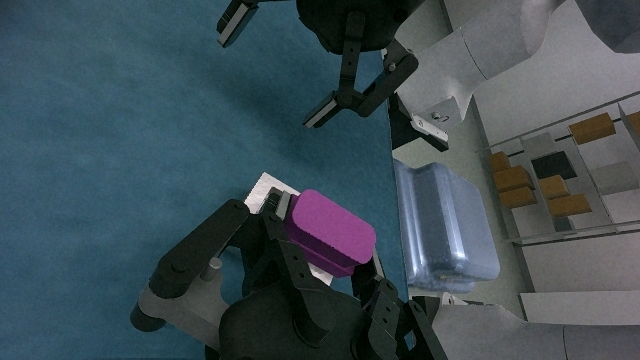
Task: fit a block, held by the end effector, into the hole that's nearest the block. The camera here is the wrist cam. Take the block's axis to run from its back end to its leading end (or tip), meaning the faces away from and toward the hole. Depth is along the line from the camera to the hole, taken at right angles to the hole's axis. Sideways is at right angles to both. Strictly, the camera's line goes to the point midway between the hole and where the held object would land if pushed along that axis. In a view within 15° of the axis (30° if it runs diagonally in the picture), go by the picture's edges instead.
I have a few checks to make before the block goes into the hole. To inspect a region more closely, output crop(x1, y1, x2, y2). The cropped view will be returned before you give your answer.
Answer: crop(180, 140, 400, 360)
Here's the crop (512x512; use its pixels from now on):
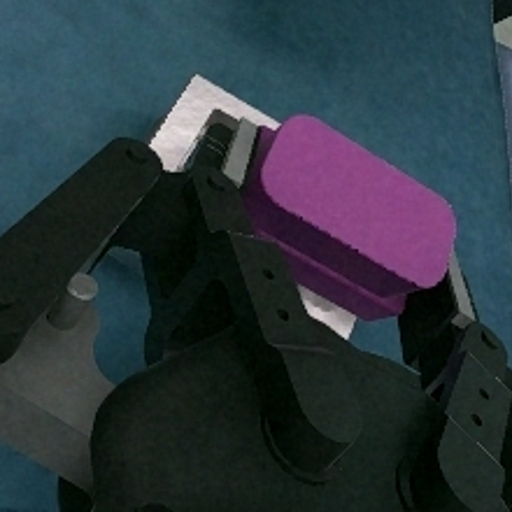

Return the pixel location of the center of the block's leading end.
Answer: [304, 232]

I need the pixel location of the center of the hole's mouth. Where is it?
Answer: [274, 193]

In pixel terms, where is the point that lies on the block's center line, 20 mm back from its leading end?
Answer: [333, 217]

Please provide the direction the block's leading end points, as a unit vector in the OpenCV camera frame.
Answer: [-0.45, 0.41, 0.80]

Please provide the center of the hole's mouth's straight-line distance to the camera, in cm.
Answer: 21.3 cm

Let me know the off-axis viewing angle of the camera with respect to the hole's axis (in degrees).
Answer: 19

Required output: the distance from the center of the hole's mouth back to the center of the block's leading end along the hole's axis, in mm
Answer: 10.1

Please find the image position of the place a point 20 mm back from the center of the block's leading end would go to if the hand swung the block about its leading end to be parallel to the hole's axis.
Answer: [325, 223]

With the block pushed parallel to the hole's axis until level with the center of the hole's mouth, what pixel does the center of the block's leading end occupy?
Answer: [295, 236]

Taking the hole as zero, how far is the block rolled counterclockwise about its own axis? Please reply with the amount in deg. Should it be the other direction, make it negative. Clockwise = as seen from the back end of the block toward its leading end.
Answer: 1

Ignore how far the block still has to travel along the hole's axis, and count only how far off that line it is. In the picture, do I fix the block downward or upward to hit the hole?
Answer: Fix it upward in the picture.

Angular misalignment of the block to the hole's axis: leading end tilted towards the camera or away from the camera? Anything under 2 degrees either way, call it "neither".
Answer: towards

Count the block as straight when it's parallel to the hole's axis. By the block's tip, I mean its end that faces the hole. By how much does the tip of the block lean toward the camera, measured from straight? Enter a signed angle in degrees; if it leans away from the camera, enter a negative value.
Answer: 9°
